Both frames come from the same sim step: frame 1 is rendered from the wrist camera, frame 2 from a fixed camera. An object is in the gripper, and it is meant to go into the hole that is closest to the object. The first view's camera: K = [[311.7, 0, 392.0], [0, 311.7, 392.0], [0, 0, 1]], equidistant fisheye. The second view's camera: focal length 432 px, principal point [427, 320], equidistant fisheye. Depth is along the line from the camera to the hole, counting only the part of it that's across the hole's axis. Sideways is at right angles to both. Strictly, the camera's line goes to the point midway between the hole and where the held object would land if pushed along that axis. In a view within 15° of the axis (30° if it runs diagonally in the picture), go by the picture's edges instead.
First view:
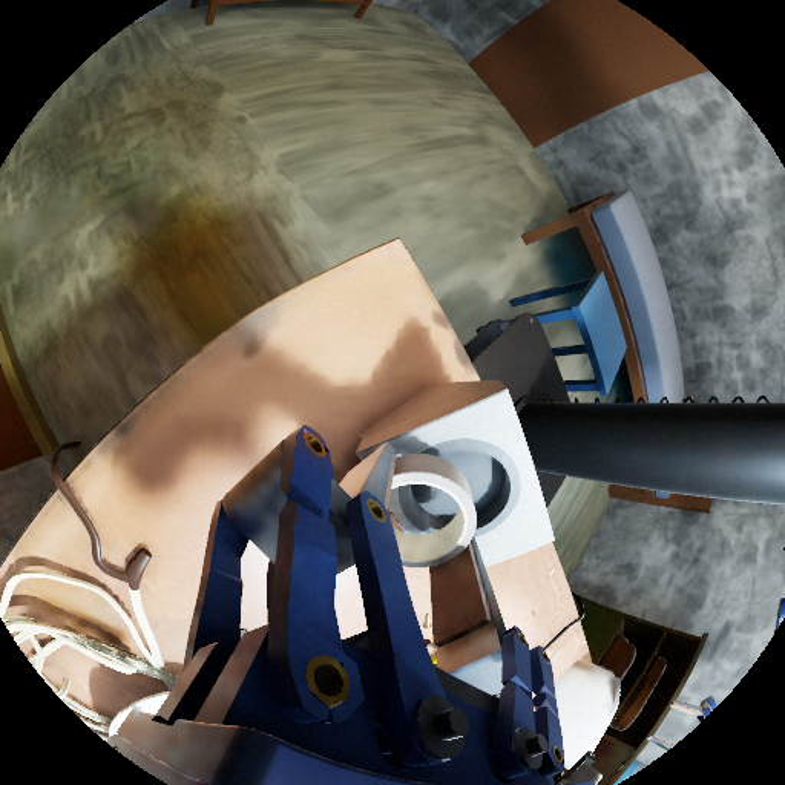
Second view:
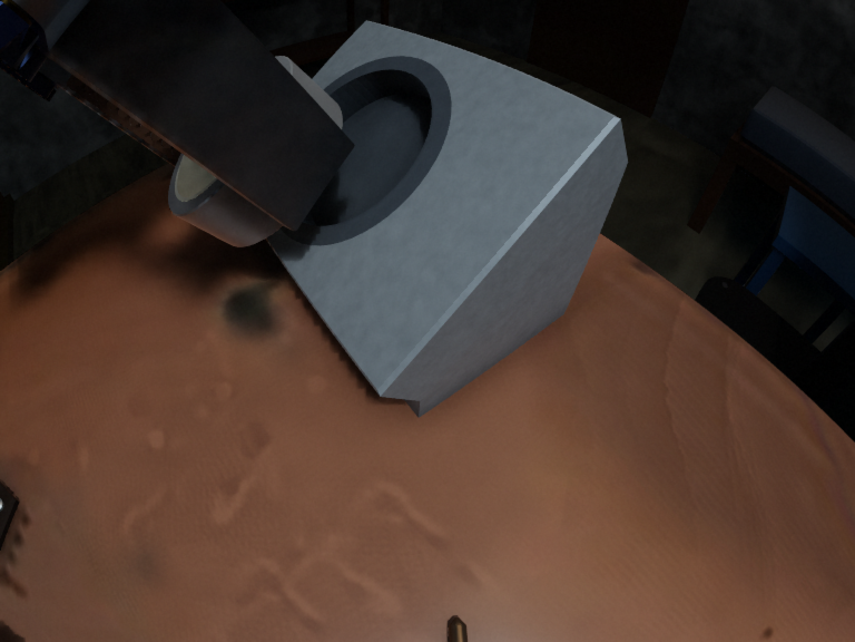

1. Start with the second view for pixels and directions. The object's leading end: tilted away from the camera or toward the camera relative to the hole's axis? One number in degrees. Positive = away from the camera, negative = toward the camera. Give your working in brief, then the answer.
Leading end at [275, 167]
10 mm back along its center line: [246, 147]
If it were straight, that would be at [246, 149]
The difference has a component of 1.4 px away from the camera
At about 1.76 px/mm, that's 1.4 / 1.76 = 0.8 mm
Its tail end leans asin(0.8 / 10) = 5° that way, so its leading end points toward the camera
Answer: -5
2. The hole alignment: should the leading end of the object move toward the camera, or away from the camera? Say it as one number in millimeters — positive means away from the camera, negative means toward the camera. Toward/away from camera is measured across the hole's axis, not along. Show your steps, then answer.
The second view: leading end at [275, 167], hole at [348, 141]
The first view: leading end at [418, 501], hole at [460, 494]
Let g be the gap along the axis, d the offset away from the second view's camera, and s the offset downward in the second view
s ≈ 16.4 mm
In the second view it looks 10.6 mm out along the axis: 0.8 g + 0.6 d - 0.06 s = 10.6
In the first view it looks 0.0 mm out along the axis: 0.58 g - 0.78 d + 0.23 s = 0.0
Solving: g = 7.0 mm, d = 10.0 mm
Answer: -10.0
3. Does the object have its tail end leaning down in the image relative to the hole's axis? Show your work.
Leading end at [275, 167]
10 mm back along its center line: [246, 147]
If it were straight, that would be at [246, 149]
The difference has a component of 1.8 px up in the image
At about 4.08 px/mm, that's 1.8 / 4.08 = 0.4 mm
Its tail end leans asin(0.4 / 10) = 2° that way, so its leading end points down in the image
Answer: no
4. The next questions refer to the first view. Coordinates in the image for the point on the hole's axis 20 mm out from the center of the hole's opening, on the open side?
[464, 522]
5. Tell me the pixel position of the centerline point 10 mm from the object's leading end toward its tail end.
[417, 513]
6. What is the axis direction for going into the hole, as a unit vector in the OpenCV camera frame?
[0.10, -0.27, 0.96]
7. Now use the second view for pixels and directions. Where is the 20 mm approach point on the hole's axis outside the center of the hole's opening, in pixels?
[295, 97]
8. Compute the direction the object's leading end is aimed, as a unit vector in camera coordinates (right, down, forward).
[0.49, 0.30, 0.82]
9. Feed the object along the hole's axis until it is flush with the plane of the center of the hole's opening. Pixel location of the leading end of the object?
[293, 179]
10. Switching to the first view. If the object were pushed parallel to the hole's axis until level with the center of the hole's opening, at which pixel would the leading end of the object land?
[418, 492]
